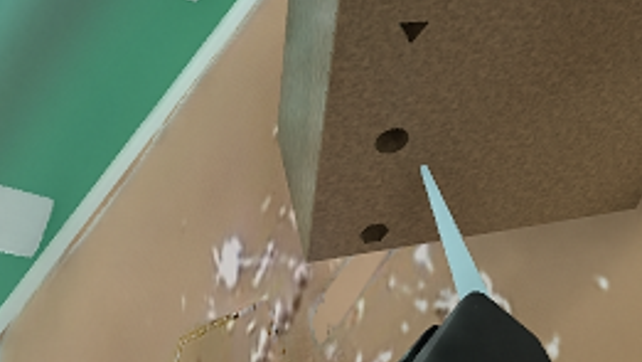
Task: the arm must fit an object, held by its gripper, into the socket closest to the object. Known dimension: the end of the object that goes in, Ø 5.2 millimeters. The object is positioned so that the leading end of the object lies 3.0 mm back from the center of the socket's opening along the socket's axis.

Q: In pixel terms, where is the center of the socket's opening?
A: [391, 141]
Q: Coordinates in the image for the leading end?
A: [423, 167]
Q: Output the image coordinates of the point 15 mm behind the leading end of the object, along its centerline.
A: [448, 230]
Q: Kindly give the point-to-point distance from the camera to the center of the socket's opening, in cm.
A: 16.2 cm
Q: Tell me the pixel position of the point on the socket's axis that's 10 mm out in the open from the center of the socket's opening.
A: [406, 181]
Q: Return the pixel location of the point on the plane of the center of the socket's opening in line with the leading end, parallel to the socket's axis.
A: [419, 155]
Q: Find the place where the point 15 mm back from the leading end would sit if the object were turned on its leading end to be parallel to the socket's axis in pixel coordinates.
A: [448, 230]
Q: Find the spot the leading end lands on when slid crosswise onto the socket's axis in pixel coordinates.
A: [396, 152]
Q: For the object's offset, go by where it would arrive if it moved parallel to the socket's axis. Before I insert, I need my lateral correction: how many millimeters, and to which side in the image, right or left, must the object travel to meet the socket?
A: 3.9 mm, left
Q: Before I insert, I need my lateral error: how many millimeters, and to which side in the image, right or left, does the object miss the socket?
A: 3.9 mm, right
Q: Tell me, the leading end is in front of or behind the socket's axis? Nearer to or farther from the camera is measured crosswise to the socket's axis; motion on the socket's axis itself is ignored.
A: Behind
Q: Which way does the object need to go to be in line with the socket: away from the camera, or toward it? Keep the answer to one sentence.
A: It needs to go toward the camera.
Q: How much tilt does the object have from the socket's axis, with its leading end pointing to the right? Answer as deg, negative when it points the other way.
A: 0
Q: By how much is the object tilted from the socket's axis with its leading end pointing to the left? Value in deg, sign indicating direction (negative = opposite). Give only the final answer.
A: 0
